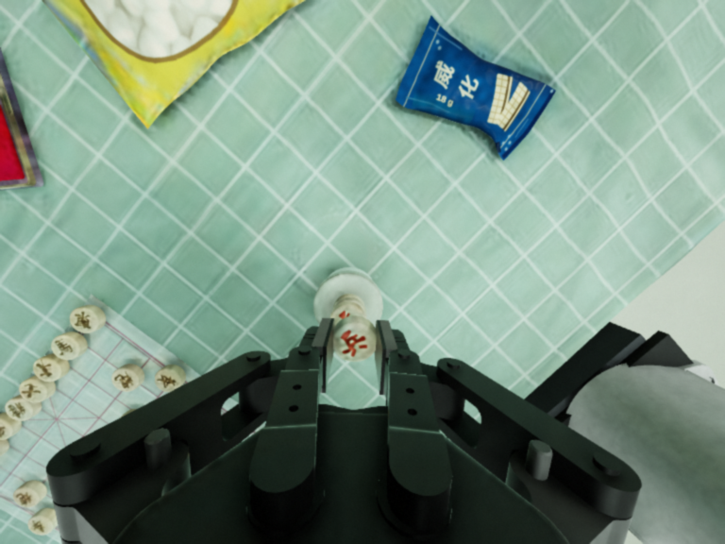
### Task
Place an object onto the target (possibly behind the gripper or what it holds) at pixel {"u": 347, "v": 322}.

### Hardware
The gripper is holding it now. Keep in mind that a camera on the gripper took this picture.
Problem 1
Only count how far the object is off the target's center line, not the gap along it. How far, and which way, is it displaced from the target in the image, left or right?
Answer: 4.6 mm right

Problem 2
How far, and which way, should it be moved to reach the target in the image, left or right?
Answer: 4.6 mm left

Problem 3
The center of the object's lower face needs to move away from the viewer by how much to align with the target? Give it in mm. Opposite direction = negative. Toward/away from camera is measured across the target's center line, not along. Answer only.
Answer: 5.0

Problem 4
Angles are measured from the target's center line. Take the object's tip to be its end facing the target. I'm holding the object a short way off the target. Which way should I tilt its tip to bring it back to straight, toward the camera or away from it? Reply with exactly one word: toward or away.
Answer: away

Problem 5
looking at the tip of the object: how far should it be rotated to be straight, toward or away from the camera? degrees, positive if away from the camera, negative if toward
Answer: +9.5°

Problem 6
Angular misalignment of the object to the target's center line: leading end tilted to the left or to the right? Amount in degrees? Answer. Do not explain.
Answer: Right, 0.4°

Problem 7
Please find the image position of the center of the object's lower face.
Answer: (354, 333)

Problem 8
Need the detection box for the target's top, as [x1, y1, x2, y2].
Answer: [329, 305, 365, 339]

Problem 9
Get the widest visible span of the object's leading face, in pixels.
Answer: 43 px

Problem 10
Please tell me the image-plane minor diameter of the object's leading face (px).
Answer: 37 px

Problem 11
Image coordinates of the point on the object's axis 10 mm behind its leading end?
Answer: (354, 344)

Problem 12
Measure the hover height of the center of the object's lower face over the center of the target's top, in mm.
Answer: 30.0 mm

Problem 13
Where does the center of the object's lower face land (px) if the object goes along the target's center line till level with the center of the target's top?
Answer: (354, 315)

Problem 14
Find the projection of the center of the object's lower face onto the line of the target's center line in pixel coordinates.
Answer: (346, 341)
